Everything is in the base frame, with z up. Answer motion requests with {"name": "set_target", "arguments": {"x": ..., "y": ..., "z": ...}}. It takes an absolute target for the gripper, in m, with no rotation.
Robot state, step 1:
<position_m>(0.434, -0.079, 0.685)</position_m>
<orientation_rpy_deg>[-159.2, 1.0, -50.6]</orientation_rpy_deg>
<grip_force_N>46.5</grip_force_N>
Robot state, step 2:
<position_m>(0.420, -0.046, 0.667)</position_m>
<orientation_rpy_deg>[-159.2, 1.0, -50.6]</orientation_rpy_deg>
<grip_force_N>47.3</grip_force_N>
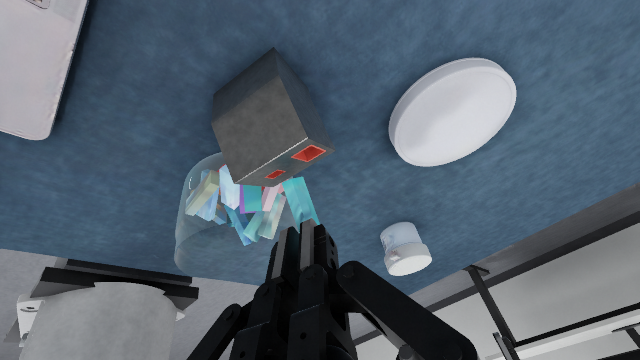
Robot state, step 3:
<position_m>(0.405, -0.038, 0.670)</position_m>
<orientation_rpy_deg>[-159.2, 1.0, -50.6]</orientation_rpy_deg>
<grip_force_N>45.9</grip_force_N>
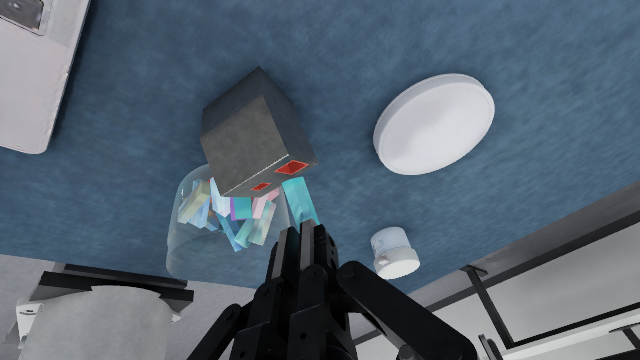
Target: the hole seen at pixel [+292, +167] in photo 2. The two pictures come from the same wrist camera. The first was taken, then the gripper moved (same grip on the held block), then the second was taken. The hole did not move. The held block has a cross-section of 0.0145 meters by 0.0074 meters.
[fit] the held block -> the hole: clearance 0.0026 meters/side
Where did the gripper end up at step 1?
(0.434, -0.079, 0.685)

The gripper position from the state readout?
(0.405, -0.038, 0.670)

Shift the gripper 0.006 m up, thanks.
{"name": "set_target", "arguments": {"x": 0.405, "y": -0.038, "z": 0.676}}
